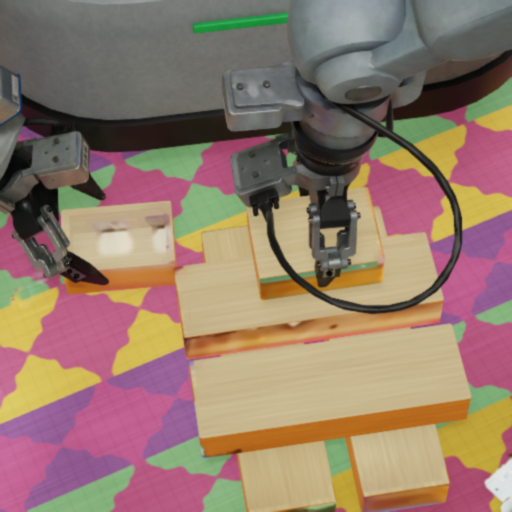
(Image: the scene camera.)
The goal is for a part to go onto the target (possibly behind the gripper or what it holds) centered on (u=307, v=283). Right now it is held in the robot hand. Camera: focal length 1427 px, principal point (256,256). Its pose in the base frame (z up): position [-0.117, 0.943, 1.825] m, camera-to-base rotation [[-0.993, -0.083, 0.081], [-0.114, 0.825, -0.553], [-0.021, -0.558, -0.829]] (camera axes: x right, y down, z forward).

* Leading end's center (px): (314,254)
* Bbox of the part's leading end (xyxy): [247, 210, 383, 301]
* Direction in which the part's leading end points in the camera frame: [0.04, 0.51, 0.86]
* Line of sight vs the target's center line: 33 deg
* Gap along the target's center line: 29.7 mm
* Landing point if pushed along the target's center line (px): (314,272)

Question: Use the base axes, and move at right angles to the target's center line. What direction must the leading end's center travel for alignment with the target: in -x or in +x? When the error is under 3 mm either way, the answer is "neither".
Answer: +x

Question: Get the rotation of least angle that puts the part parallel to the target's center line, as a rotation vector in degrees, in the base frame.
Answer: [3, 0, 0]

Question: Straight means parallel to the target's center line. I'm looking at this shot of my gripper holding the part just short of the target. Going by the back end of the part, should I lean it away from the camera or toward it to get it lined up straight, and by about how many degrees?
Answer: Away from the camera, 3°

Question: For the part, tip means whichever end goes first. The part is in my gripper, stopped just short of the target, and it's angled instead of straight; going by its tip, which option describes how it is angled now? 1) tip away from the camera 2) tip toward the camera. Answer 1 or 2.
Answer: 1

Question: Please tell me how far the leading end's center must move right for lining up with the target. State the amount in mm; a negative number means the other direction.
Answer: -6.1

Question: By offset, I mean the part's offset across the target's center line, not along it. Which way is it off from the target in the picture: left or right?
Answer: Right

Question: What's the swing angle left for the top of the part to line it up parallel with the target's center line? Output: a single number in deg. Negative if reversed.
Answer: -1

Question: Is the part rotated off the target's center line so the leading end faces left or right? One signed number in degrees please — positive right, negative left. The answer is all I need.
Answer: 1

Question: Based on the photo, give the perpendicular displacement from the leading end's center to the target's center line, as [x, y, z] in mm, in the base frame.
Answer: [5.2, 12.3, 0.0]

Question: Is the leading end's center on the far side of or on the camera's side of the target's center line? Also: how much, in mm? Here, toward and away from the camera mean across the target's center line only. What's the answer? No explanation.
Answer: Far side, 11.8 mm

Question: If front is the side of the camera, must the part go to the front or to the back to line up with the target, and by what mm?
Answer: To the front, 11.8 mm.

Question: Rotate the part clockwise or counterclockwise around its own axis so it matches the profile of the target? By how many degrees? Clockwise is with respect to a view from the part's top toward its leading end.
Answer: 0 deg

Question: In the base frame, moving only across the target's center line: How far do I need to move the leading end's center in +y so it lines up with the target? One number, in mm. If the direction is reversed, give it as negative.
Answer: 12.3
